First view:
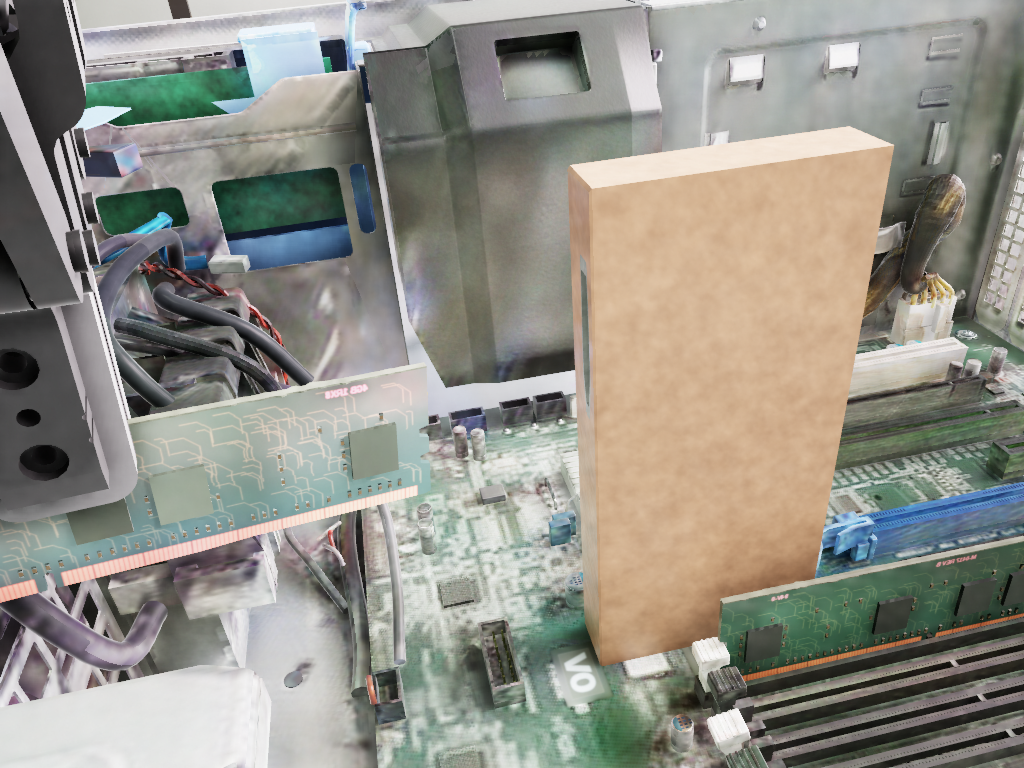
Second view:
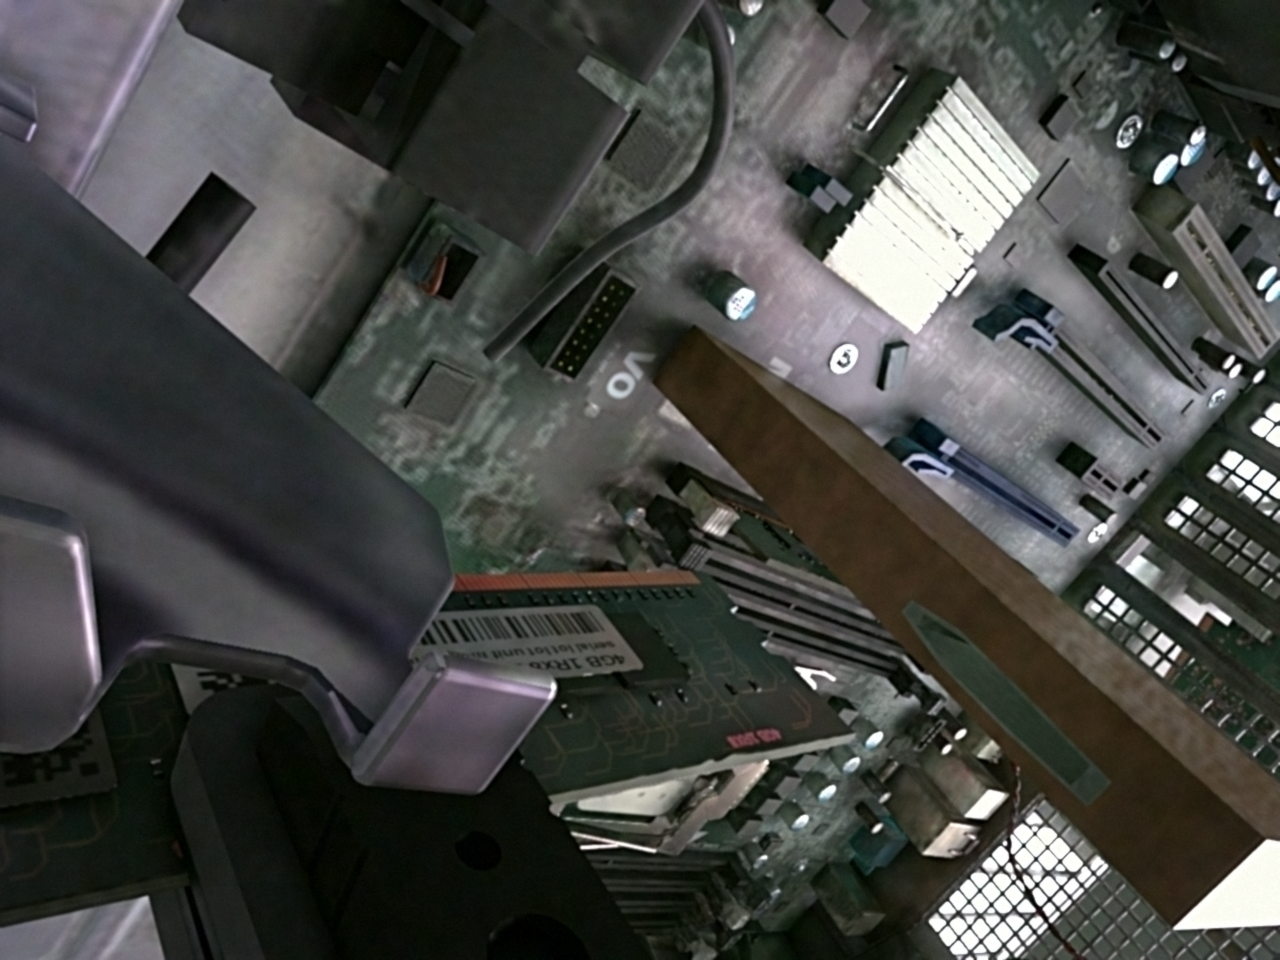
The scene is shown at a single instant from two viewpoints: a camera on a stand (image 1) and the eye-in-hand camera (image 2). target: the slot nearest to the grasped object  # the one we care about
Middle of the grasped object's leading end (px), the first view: (427, 430)
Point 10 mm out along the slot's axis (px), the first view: (540, 350)
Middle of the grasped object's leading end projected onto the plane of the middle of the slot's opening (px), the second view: (913, 691)
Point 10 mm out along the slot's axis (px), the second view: (961, 680)
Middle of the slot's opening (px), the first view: (585, 342)
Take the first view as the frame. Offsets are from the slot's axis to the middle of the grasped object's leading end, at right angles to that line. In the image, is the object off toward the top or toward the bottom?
Bottom
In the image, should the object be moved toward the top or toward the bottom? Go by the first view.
Top
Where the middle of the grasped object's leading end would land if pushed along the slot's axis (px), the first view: (598, 399)
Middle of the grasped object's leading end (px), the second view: (772, 650)
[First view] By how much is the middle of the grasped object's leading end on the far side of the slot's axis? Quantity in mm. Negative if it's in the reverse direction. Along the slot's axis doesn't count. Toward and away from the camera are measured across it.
-2.5
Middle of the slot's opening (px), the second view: (993, 691)
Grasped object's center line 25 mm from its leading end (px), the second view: (625, 665)
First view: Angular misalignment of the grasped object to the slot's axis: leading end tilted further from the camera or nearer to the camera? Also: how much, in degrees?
Further, 14°
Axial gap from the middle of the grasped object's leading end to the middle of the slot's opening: 36.3 mm
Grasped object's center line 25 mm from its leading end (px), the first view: (304, 457)
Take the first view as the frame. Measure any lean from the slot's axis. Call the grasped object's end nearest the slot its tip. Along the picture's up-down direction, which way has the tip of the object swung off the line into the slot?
Upward
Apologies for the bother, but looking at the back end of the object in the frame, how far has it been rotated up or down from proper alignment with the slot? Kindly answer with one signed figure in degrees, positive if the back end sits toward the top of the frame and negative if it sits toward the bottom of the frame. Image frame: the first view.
-2°
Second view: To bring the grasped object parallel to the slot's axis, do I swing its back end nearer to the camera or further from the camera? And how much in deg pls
Nearer, 1°
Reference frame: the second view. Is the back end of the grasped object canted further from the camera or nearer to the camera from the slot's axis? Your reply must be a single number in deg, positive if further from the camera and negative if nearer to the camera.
1
